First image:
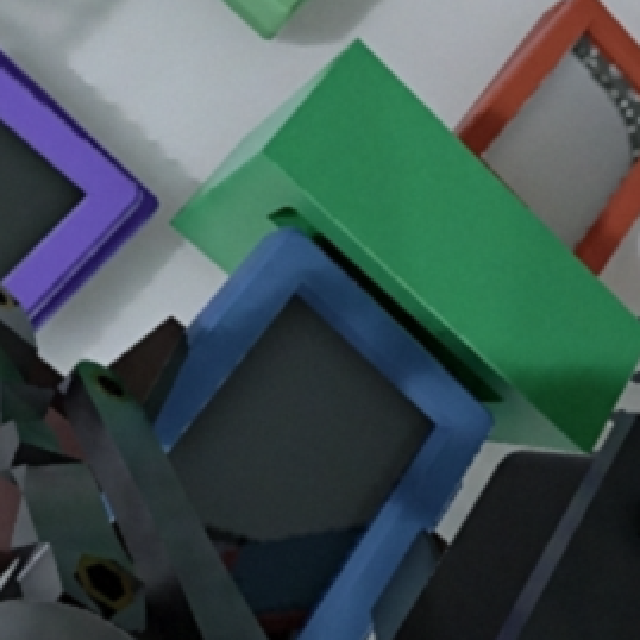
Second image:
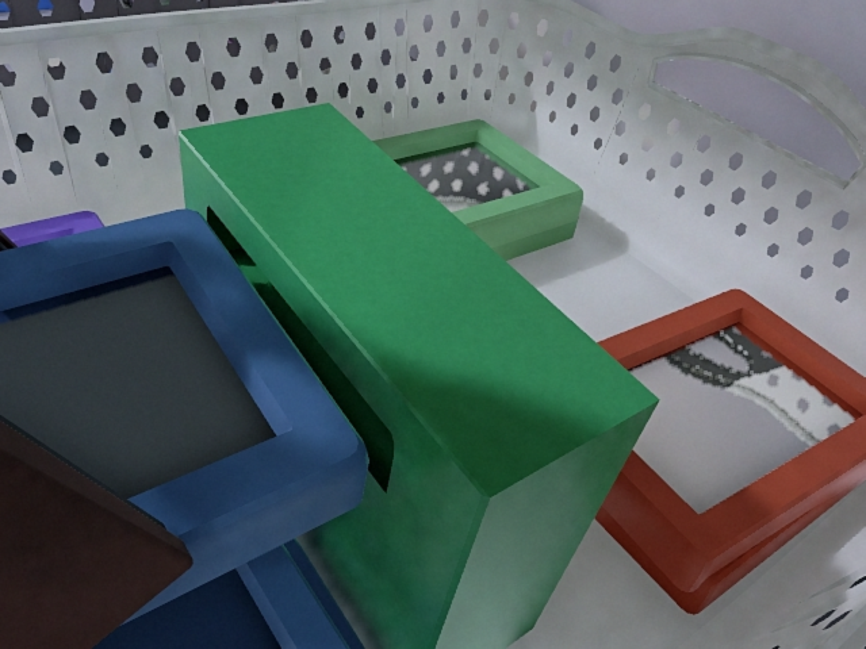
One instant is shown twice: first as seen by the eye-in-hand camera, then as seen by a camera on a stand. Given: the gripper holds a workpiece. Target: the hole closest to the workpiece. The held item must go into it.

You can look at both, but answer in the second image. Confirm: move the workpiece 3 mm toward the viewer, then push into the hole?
No. That move goes the wrong way. Shift the workpiece 3 mm away from the viewer. Then slide it straight in.
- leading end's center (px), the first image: (389, 324)
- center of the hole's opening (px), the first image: (387, 310)
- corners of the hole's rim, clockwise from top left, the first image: (266, 216), (289, 203), (507, 403), (471, 401)
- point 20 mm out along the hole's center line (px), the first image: (341, 376)
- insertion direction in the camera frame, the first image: [0.56, -0.74, 0.38]
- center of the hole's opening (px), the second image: (287, 333)
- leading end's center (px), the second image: (275, 335)
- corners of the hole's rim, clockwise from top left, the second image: (205, 201), (396, 440), (386, 494), (209, 257)
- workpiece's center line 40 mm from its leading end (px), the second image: (47, 414)
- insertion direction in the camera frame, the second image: [0.80, -0.32, 0.52]
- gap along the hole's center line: 3 mm
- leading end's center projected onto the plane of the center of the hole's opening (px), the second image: (291, 330)
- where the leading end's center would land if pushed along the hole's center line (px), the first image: (396, 313)
